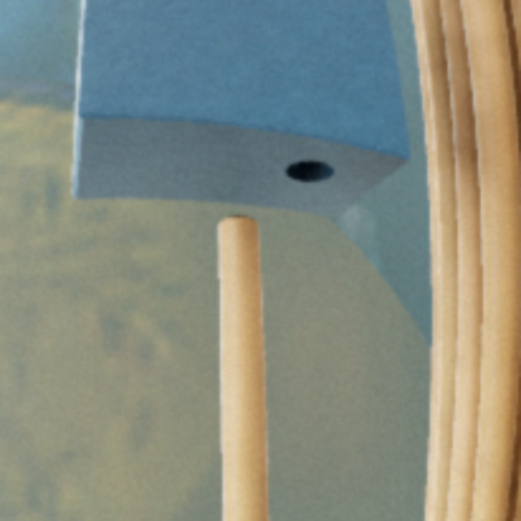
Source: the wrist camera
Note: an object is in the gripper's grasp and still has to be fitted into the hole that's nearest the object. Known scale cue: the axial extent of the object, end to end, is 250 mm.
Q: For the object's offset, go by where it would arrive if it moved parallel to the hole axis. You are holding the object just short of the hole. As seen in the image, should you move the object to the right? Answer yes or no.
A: Yes

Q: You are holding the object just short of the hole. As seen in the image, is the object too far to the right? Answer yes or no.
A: No

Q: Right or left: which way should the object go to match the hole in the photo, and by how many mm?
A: Right, 9.8 mm
